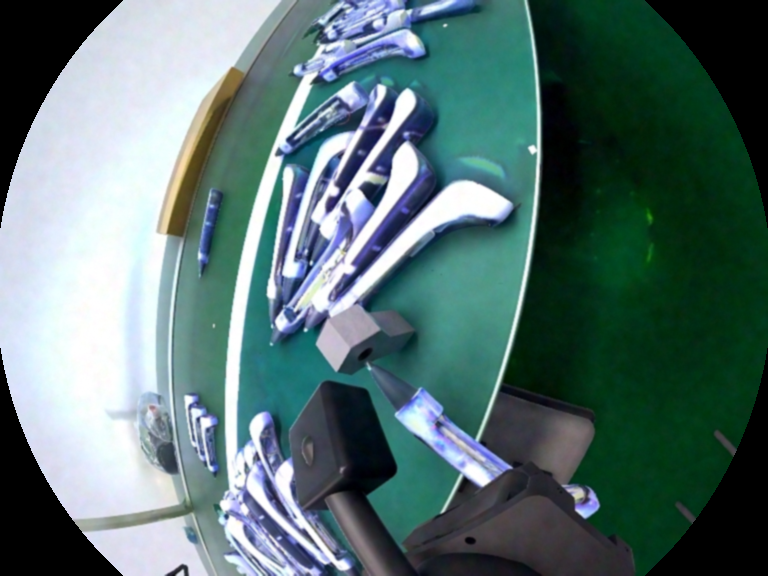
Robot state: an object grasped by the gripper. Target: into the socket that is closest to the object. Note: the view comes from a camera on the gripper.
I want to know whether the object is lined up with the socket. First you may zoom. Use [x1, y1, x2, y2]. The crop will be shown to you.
[320, 320, 420, 420]
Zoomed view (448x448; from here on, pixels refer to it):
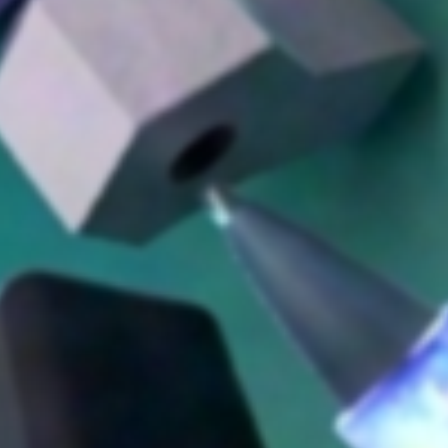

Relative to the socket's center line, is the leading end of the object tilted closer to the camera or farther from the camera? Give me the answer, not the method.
closer

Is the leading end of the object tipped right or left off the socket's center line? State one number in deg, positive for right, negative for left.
-7
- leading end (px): (205, 186)
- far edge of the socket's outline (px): (212, 165)
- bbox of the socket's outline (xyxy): [167, 123, 236, 183]
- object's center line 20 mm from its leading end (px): (321, 290)
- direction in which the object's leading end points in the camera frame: [-0.74, -0.61, 0.29]
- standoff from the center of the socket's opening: 3.6 mm
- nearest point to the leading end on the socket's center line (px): (219, 173)
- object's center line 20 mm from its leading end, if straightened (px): (304, 301)
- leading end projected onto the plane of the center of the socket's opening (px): (188, 166)
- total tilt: 13 degrees
